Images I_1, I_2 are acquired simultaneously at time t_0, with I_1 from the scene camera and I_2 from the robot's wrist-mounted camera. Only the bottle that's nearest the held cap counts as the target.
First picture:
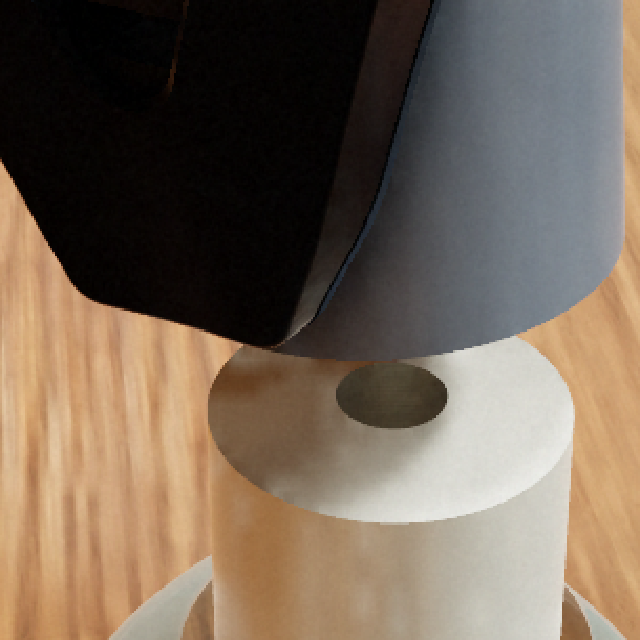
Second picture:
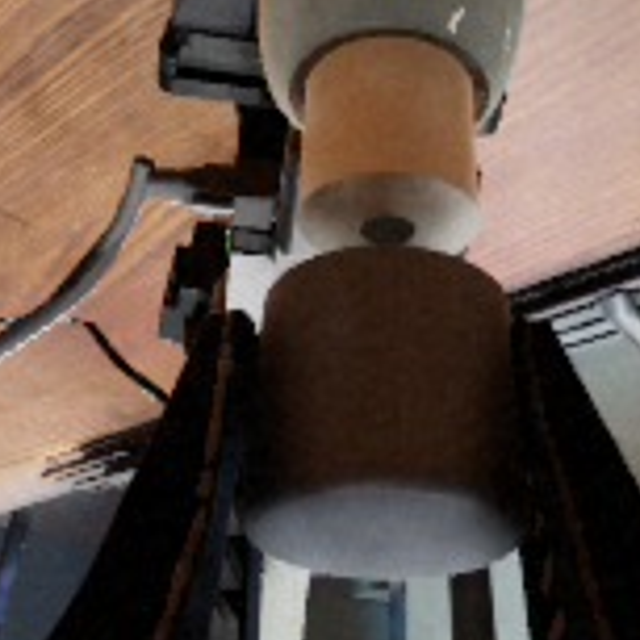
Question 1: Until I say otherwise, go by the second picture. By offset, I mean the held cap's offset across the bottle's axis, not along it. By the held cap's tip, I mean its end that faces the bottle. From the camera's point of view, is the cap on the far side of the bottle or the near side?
The near side
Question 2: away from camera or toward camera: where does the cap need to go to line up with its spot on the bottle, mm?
away from camera, 0.7 mm
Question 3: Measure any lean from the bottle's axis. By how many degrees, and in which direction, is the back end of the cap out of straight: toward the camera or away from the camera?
5°, toward the camera
